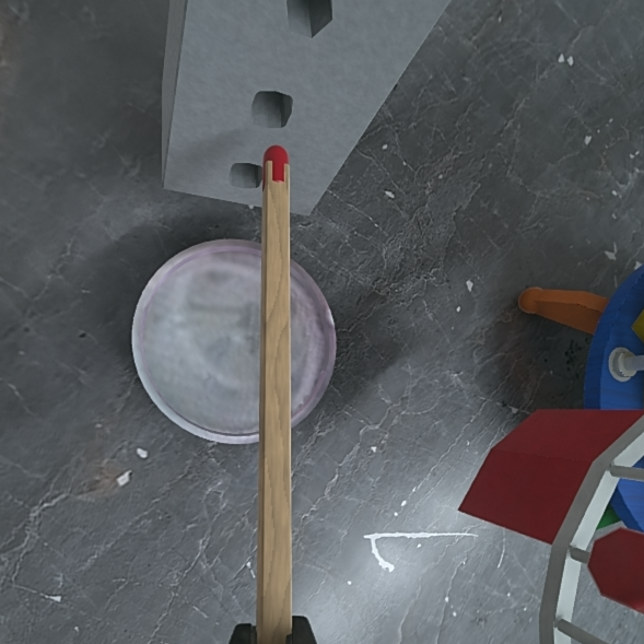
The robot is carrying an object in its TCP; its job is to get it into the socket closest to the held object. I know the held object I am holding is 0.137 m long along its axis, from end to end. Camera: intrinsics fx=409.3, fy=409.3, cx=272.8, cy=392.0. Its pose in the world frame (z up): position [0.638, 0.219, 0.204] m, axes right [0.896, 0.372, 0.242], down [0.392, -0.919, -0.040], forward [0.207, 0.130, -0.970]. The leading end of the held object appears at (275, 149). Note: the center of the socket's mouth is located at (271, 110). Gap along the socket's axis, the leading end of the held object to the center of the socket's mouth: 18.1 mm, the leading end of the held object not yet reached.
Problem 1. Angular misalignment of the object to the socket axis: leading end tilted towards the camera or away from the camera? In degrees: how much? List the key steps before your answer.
If it were straight, the object would be seen about 46° from end-on
It's seen about 44° from end-on
Its back end leans 46 - 44 = 2° towards the camera, so its leading end points away from the camera
Answer: Away, 2°
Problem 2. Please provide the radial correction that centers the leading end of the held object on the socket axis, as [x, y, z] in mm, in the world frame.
[1.0, -0.5, -4.1]
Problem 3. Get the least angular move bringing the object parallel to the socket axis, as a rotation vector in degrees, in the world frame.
[0, 1, 4]
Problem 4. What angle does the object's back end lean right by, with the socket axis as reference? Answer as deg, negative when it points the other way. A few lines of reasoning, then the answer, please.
Leading end at (275, 149)
50 mm back along its center line: (274, 312)
If it were straight, that would be at (287, 314)
The difference has a component of 12.2 px left
At about 3.98 px/mm, that's 12.2 / 3.98 = 3.1 mm
Its back end leans asin(3.1 / 50) = 4° that way, so its leading end points right
Answer: -4
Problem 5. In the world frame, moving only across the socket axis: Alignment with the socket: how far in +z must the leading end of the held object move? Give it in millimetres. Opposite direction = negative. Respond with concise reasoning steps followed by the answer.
Move right ≈ -0.5 mm, along [0.86, 0.43, 0.29]
Move away from the camera ≈ 4.2 mm, along [0.34, -0.06, -0.94]
z: -0.5 × 0.29 + 4.2 × -0.94 = -4.1 mm
Answer: -4.1
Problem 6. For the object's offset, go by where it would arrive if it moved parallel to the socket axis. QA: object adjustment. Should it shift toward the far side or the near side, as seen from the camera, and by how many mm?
Far side, 4.2 mm
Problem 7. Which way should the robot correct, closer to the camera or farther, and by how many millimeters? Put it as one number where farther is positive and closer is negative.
+4.2 mm
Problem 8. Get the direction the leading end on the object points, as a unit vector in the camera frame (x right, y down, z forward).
[0.01, -0.97, 0.26]
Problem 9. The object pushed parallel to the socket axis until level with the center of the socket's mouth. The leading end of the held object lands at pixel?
(272, 97)
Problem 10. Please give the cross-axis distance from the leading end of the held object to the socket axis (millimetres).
4.3 mm
